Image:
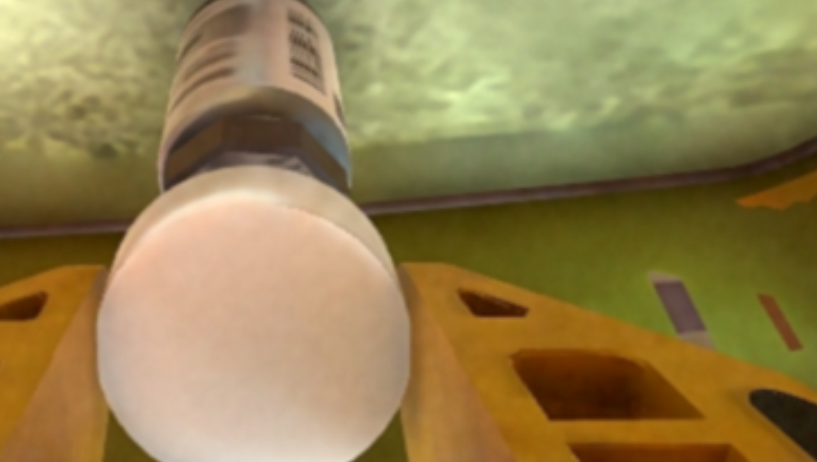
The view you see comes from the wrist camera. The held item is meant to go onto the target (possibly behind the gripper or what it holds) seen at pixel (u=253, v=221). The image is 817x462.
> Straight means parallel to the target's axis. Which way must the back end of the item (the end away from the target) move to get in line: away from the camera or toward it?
Away from the camera
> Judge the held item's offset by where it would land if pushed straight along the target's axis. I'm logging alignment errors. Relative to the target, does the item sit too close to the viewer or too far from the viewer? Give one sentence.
It sits too close to the viewer.
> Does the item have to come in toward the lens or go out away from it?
out
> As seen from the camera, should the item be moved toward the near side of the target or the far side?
far
